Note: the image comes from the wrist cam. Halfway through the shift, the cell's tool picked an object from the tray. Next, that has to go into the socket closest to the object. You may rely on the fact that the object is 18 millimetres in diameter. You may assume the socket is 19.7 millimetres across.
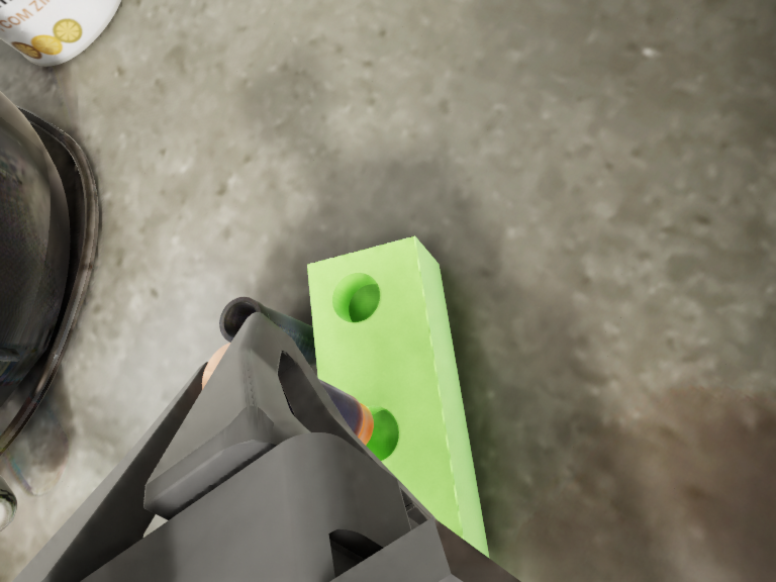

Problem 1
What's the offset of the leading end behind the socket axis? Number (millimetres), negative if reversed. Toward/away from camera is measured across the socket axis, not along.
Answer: -2.4

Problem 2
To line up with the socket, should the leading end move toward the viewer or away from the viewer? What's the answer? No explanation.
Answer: away
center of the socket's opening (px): (372, 433)
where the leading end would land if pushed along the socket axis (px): (379, 431)

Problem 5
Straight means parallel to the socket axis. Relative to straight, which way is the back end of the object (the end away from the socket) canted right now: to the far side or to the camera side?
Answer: Far side
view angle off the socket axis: 20.8 degrees
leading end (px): (352, 428)
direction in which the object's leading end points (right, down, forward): [0.49, 0.41, 0.77]

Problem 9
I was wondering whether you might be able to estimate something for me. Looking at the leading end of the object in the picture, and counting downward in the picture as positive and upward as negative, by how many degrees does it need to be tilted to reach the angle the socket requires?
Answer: -9.1°

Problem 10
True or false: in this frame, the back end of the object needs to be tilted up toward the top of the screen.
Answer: False
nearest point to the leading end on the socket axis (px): (344, 430)
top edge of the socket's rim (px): (376, 405)
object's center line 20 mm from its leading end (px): (315, 412)
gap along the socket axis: 25.1 mm
